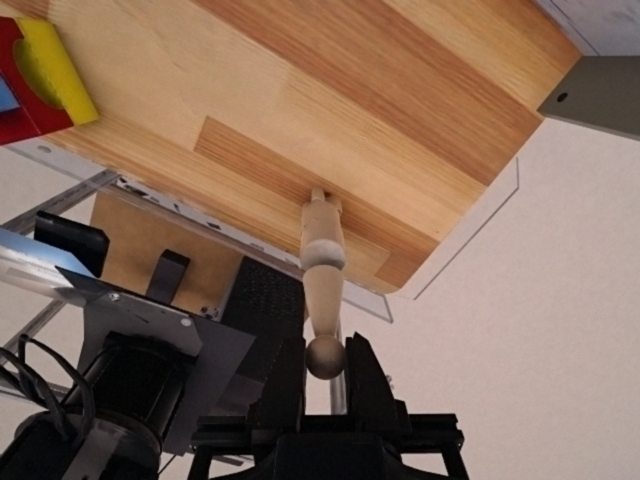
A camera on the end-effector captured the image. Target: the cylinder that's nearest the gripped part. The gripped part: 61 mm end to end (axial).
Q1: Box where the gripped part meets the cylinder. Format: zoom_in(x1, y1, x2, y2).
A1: zoom_in(200, 210, 450, 460)
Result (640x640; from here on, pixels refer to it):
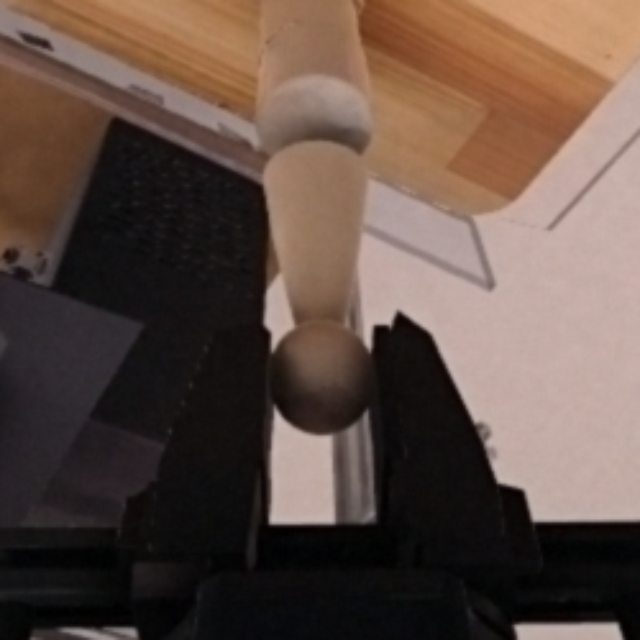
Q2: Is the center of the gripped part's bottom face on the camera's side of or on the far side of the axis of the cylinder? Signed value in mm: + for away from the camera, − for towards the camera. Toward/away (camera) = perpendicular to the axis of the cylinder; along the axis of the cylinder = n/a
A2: 7.8
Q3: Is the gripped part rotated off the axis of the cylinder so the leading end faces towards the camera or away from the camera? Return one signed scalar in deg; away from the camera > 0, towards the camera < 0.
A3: -10
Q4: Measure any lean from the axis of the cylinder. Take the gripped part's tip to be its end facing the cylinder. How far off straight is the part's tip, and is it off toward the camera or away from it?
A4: 10°, toward the camera
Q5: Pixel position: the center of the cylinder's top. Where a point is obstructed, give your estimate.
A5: [315, 128]
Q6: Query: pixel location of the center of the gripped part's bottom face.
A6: [316, 178]
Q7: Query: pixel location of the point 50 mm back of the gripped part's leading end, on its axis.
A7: [321, 373]
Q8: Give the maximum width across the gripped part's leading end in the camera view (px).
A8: 106 px
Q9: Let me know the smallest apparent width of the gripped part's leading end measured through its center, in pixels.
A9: 73 px
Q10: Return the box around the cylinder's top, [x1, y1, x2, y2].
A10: [255, 76, 374, 176]
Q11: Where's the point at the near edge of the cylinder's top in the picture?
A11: [313, 75]
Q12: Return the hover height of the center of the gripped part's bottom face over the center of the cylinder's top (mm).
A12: 9.5 mm
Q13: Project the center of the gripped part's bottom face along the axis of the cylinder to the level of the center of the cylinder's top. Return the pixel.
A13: [315, 154]
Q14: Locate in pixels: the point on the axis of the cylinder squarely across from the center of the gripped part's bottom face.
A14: [315, 150]
